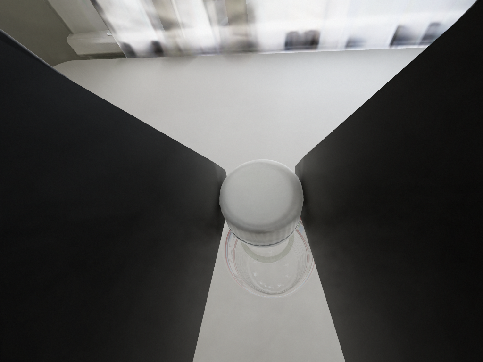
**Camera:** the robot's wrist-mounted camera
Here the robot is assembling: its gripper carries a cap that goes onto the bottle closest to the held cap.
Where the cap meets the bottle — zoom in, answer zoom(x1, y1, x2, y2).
zoom(210, 130, 350, 270)
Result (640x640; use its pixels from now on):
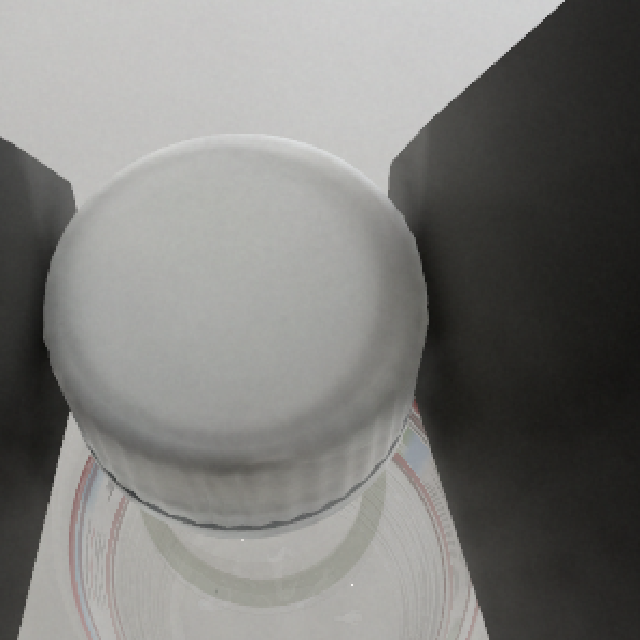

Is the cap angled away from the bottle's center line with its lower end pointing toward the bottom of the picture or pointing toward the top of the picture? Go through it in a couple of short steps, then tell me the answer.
Lower end at (239, 367)
10 mm back along its center line: (233, 311)
If it were straight, that would be at (233, 324)
The difference has a component of 13.2 px toward the top of the picture
At about 12.43 px/mm, that's 13.2 / 12.43 = 1.1 mm
Its back end leans asin(1.1 / 10) = 6° that way, so its lower end points toward the bottom of the picture
Answer: Down
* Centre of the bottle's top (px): (258, 472)
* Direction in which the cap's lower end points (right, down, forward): [0.13, 0.54, 0.83]
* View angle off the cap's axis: 25°
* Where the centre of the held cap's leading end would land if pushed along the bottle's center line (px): (255, 471)
